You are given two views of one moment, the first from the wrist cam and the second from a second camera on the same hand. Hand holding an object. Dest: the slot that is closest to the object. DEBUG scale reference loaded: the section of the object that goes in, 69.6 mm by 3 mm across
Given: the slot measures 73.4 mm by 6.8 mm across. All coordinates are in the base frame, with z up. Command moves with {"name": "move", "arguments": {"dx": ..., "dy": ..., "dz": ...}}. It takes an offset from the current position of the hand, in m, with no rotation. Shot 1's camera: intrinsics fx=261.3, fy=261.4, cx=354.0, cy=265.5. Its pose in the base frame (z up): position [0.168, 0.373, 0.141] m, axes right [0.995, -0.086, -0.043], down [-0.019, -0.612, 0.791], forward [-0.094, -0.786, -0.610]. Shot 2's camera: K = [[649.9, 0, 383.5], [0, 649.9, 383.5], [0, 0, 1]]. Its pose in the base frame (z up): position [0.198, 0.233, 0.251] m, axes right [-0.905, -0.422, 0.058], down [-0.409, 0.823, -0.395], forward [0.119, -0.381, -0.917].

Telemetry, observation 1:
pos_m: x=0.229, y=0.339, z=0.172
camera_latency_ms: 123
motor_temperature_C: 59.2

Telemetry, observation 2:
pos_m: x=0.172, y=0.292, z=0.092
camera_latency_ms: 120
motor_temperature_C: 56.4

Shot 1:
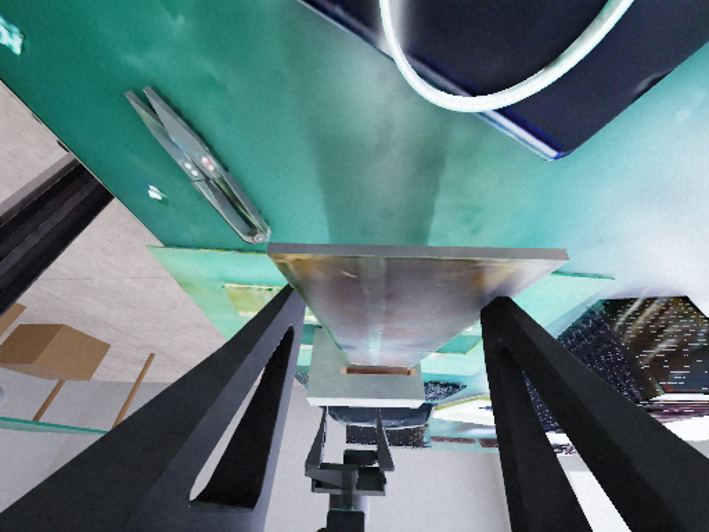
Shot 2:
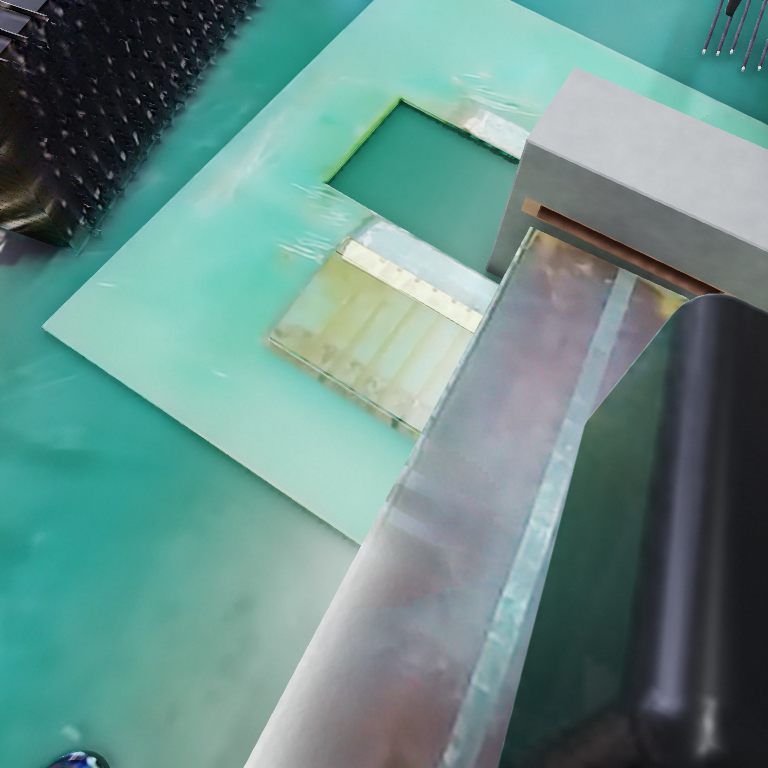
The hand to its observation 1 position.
{"name": "move", "arguments": {"dx": 0.057, "dy": 0.047, "dz": 0.080}}
